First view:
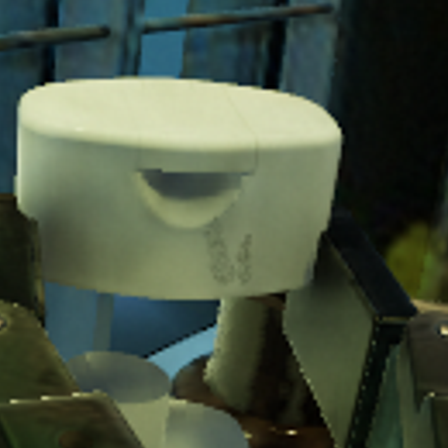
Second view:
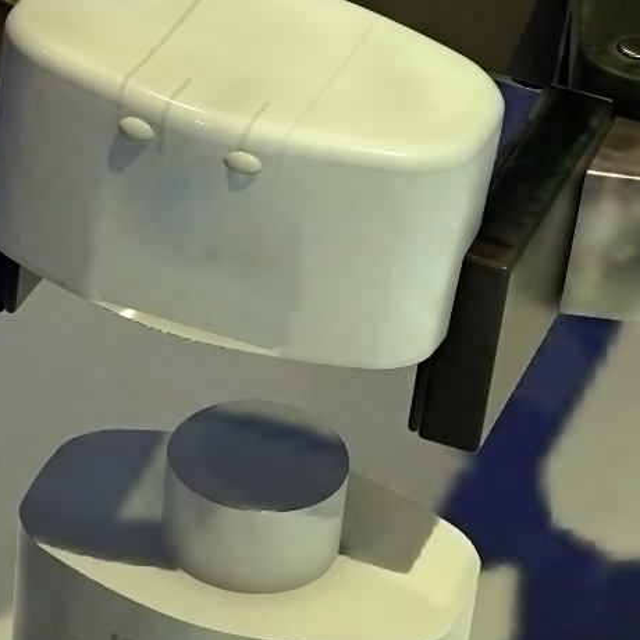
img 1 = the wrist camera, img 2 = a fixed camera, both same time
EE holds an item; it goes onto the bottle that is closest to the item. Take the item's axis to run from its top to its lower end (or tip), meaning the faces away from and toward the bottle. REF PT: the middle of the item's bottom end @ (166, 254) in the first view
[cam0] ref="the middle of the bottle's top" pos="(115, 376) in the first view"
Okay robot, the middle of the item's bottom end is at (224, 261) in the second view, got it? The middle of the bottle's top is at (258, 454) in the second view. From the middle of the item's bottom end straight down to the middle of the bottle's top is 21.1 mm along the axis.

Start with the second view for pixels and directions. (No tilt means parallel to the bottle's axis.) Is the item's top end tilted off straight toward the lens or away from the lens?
Away from the lens, 4.5 degrees.
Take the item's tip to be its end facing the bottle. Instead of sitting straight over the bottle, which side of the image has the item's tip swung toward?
Left
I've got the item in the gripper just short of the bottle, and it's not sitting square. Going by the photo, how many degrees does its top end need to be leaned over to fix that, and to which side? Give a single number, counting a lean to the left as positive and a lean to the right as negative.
2.6°
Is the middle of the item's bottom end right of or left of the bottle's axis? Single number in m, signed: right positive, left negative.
-0.0051
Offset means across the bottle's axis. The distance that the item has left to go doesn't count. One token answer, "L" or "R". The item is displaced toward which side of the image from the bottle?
L
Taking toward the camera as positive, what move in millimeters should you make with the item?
2.6 mm
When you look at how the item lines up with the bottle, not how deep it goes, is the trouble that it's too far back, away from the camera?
Yes
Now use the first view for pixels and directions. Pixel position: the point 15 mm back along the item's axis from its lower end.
(176, 161)
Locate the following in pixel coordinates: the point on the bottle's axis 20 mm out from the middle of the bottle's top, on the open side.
(128, 257)
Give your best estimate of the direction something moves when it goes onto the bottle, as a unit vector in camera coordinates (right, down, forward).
[-0.05, 0.96, 0.27]
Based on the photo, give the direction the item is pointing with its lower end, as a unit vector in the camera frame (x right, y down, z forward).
[-0.02, 0.93, 0.36]
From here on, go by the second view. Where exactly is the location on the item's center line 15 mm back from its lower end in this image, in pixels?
(245, 125)
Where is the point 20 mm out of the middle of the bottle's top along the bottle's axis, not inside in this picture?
(275, 292)
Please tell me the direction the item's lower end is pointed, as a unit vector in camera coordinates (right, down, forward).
[-0.14, 0.82, 0.55]
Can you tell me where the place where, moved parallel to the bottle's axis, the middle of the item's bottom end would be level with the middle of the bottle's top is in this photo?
(208, 433)
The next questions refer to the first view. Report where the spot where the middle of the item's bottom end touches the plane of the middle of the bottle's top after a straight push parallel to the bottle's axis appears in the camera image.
(151, 380)
